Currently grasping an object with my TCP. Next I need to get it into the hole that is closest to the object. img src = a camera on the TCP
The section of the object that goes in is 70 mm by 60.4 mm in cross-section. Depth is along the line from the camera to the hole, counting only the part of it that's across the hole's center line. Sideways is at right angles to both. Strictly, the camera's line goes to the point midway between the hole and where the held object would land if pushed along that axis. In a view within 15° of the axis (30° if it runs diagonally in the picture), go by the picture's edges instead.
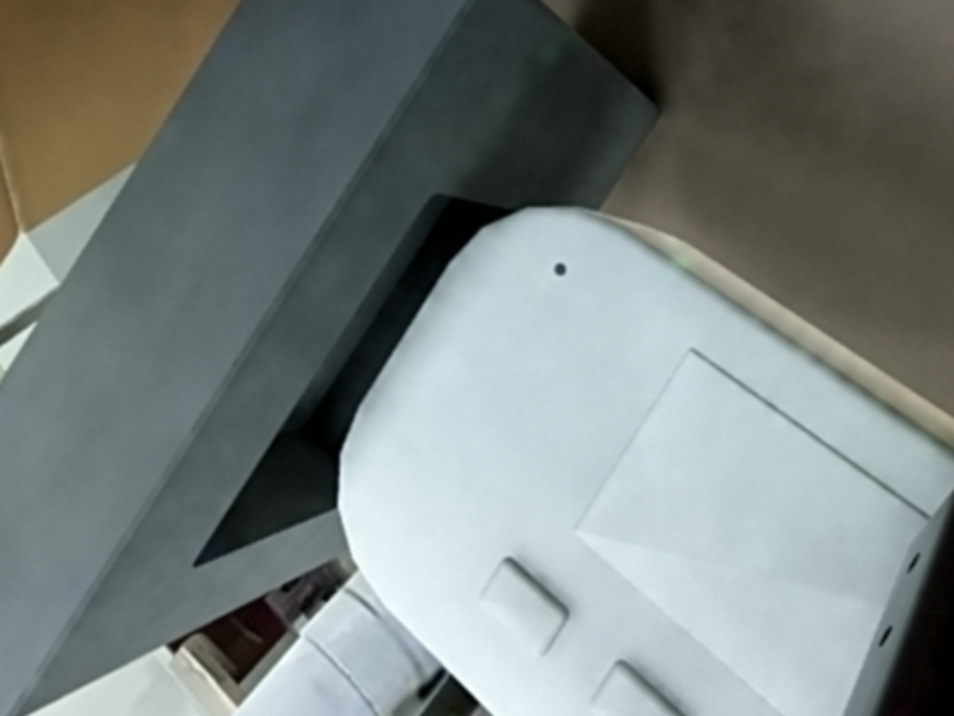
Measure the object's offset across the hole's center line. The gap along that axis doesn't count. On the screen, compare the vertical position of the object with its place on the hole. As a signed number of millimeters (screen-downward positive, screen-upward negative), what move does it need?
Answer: +14.3 mm
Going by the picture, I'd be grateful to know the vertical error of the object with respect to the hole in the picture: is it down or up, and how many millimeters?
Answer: Up, 14.3 mm
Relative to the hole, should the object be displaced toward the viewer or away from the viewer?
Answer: Toward the viewer
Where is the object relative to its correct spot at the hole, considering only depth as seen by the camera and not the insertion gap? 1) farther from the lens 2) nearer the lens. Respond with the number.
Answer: 1
